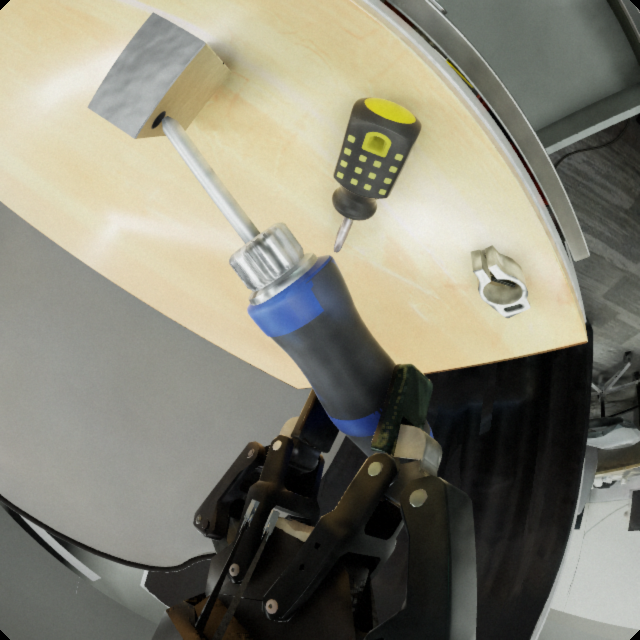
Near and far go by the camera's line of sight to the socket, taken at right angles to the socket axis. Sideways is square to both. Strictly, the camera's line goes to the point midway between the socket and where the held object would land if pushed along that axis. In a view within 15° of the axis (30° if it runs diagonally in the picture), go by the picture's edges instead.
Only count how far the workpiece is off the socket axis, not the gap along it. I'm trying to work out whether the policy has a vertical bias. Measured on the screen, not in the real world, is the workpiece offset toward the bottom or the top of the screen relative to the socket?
Top
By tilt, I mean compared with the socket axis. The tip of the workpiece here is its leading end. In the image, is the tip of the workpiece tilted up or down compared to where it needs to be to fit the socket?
up
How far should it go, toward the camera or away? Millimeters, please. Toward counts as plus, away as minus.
-4 mm
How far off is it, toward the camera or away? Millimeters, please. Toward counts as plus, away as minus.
+4 mm
